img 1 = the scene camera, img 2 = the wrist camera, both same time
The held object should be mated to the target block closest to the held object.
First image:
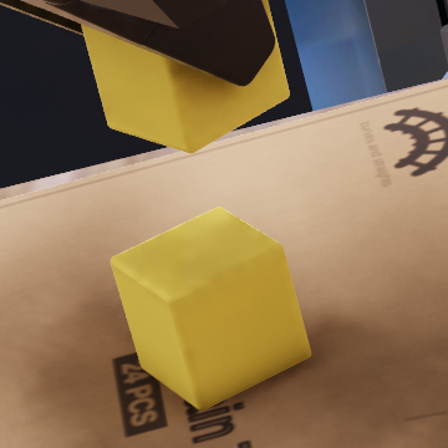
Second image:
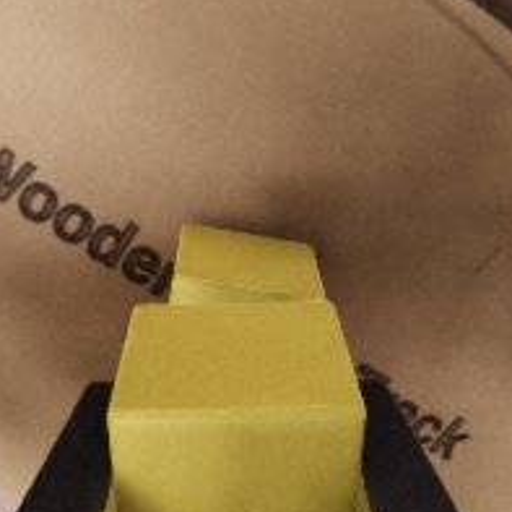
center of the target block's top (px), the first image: (194, 250)
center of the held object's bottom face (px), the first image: (199, 113)
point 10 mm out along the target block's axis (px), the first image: (181, 204)
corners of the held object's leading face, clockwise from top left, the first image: (106, 129), (206, 72), (293, 97), (191, 156)
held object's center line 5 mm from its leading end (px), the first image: (193, 89)
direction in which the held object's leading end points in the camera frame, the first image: [0.23, 0.87, 0.44]
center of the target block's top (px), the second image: (236, 356)
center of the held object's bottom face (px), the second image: (234, 387)
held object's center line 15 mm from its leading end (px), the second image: (235, 454)
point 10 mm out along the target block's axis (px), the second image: (237, 389)
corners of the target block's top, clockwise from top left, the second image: (173, 274), (329, 301), (293, 429), (150, 406)
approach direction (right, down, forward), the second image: [0.08, -0.31, 0.95]
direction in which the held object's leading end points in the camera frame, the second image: [0.07, -0.29, 0.95]
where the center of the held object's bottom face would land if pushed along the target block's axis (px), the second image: (233, 305)
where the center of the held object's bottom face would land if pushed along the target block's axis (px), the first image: (230, 226)
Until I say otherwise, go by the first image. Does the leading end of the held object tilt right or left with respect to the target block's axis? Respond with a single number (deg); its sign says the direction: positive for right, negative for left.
-1
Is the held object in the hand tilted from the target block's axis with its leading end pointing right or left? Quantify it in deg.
1 degree left
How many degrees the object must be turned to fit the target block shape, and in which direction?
12° clockwise
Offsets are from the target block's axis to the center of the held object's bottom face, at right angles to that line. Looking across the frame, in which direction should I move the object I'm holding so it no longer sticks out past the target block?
To the left.
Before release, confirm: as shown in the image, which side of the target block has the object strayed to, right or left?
Right
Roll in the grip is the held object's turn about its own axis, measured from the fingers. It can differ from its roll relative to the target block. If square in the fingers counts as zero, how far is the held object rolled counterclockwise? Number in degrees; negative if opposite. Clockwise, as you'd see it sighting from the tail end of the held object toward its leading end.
1
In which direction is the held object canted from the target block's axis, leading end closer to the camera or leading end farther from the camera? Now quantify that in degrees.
0 degrees
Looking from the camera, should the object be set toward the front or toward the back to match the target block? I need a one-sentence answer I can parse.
It should be set toward the front.
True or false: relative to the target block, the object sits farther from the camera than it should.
True
